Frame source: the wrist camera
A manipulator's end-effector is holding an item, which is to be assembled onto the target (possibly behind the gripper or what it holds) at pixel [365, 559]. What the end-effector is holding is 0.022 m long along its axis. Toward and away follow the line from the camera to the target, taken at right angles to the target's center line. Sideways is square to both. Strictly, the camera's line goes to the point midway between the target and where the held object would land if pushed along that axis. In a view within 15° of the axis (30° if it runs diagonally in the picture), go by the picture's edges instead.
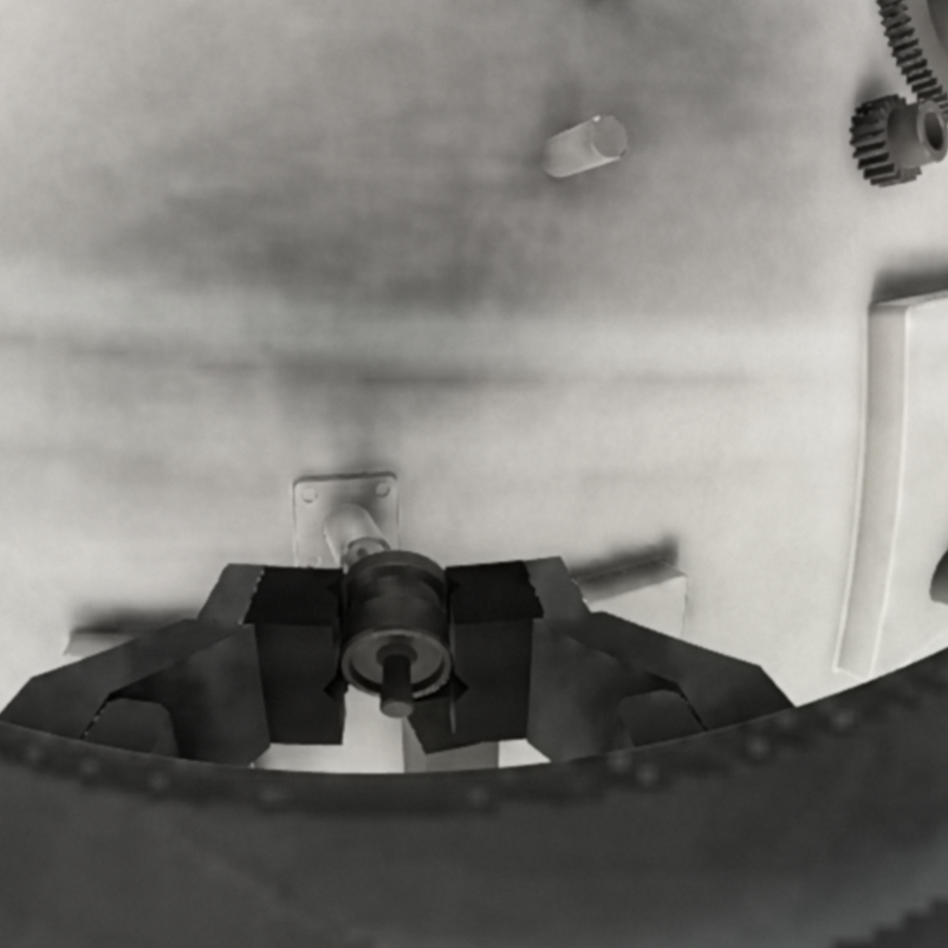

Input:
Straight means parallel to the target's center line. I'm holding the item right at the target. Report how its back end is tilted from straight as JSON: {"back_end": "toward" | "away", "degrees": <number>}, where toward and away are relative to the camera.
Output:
{"back_end": "away", "degrees": 8}
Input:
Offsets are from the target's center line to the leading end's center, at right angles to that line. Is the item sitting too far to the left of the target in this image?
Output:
No
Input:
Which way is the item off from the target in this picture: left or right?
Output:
right
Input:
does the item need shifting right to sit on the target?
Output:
no
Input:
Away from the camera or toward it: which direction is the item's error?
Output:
Away from the camera.
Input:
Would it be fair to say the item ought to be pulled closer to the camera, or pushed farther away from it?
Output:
pulled
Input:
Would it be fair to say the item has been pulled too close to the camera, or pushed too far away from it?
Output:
pushed
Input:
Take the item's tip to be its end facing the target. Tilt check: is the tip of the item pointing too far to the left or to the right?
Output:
right
